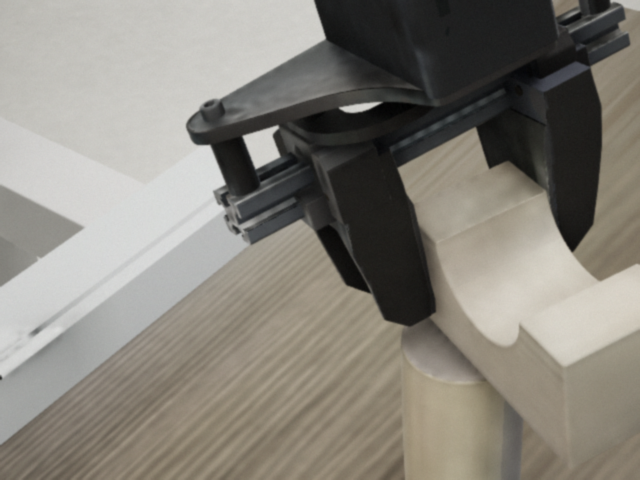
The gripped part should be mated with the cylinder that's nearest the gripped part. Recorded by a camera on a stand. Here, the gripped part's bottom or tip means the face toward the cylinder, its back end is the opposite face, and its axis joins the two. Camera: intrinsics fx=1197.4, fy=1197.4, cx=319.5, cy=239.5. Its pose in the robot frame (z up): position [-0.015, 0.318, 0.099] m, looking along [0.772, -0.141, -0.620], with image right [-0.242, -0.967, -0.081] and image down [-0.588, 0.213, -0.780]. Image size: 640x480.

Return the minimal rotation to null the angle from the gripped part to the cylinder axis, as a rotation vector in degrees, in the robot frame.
[5, -1, 0]
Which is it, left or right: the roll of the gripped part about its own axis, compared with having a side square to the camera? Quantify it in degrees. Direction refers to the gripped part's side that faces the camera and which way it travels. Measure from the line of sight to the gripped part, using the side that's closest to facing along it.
Right, 31°
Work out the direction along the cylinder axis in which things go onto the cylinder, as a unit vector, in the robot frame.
[0.00, 0.00, -1.00]
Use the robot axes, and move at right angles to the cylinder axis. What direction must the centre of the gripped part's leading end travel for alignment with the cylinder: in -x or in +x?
+x
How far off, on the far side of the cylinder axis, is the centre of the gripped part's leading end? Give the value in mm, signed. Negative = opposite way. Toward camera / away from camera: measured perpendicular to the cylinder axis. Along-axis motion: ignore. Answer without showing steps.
-9
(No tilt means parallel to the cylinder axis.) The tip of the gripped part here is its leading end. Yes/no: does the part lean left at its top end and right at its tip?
yes
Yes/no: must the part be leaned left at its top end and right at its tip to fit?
no
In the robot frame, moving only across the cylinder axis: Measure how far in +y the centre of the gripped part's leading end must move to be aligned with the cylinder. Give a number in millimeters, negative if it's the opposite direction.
13
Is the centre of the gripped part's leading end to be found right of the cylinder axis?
Yes
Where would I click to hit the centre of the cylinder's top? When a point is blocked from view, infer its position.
(464, 334)
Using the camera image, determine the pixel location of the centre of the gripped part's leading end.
(541, 352)
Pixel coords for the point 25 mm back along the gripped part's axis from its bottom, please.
(534, 266)
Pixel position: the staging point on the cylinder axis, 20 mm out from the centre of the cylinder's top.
(463, 268)
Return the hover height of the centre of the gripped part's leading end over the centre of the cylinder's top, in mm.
4 mm
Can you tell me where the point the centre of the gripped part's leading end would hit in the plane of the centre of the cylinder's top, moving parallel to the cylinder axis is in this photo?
(541, 364)
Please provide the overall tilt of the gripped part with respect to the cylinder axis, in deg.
6°
